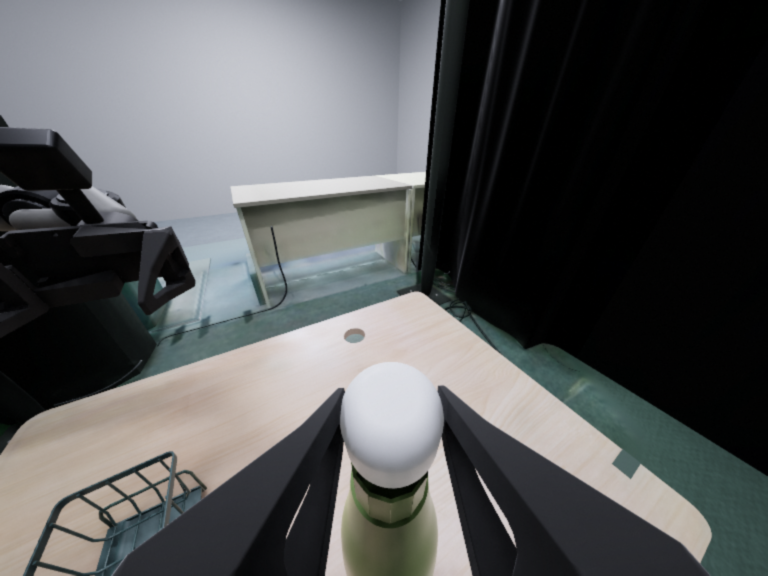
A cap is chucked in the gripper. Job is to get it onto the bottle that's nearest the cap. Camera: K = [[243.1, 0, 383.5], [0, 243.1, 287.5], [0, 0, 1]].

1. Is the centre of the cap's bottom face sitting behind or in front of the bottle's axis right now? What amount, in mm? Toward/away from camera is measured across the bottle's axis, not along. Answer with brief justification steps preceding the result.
Lower end at [391, 430], bottle at [389, 452]
Gap along the axis ≈ 8.9 mm
Pushed straight on, it lands at [391, 439]
Its miss has a component of 12.1 px away from the viewer
Scale that way ≈ 2.25 px/mm
Offset = 12.1 / 2.25 = 5.4 mm
Answer: Behind, 5.4 mm

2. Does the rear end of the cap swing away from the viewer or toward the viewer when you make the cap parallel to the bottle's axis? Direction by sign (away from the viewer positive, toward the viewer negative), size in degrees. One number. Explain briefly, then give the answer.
If it were straight, the cap would be seen about 28° from end-on
It's seen about 21° from end-on
Its rear end leans 28 - 21 = 7° toward the viewer, so its lower end points away from the viewer
Answer: 7
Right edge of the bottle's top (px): [430, 454]
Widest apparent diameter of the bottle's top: 90 px
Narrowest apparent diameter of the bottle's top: 79 px
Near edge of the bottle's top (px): [388, 503]
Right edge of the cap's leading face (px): [438, 432]
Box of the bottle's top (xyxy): [349, 413, 429, 502]
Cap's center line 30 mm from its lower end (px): [392, 397]
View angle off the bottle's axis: 24°
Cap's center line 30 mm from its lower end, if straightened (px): [392, 390]
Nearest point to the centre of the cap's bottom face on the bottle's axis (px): [390, 442]
